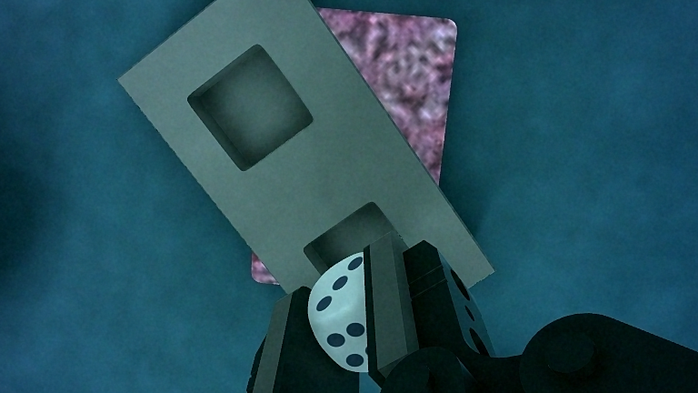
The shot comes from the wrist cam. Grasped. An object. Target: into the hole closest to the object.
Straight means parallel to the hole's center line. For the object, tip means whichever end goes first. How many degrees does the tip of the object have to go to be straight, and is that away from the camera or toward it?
13.6°, away from the camera
